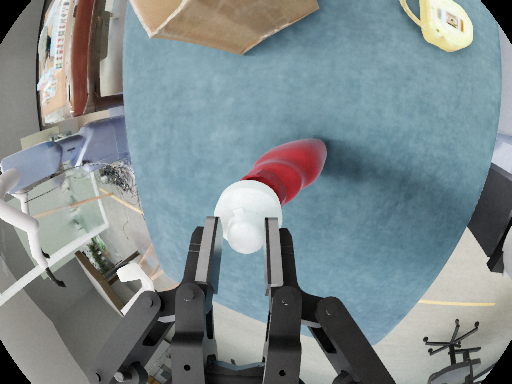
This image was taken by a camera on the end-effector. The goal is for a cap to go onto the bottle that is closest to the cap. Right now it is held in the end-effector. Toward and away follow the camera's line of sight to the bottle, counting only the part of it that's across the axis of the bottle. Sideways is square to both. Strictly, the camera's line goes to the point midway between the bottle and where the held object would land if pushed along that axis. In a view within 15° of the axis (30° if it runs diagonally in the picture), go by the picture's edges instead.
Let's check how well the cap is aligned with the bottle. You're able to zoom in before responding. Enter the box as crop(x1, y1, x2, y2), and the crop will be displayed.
crop(190, 140, 320, 270)
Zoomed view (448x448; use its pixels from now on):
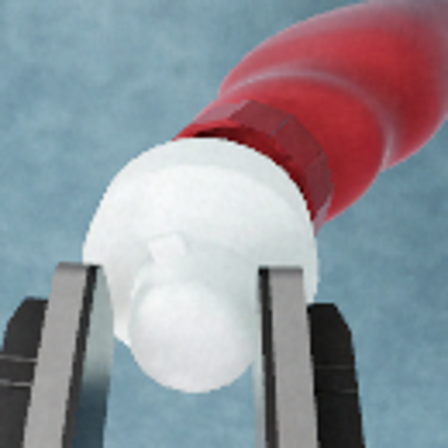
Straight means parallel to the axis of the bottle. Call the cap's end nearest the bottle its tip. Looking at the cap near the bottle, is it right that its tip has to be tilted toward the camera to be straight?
Yes
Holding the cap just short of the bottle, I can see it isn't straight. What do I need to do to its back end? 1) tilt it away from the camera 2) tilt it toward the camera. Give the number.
1
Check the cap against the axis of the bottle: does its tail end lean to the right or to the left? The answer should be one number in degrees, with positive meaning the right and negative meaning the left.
16
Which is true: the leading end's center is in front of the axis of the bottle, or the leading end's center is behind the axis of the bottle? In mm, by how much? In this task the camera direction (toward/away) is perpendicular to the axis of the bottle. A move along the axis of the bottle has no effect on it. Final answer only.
2.3 mm behind
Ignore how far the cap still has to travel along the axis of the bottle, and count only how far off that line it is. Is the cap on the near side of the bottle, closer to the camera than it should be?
No
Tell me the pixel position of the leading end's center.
[203, 239]
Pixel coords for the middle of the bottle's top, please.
[230, 203]
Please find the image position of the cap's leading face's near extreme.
[268, 157]
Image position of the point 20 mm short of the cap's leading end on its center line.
[197, 294]
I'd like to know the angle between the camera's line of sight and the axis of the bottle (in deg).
36
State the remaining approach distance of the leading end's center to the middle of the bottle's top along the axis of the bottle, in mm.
11.6 mm
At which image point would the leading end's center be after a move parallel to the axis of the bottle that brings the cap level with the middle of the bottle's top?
[227, 213]
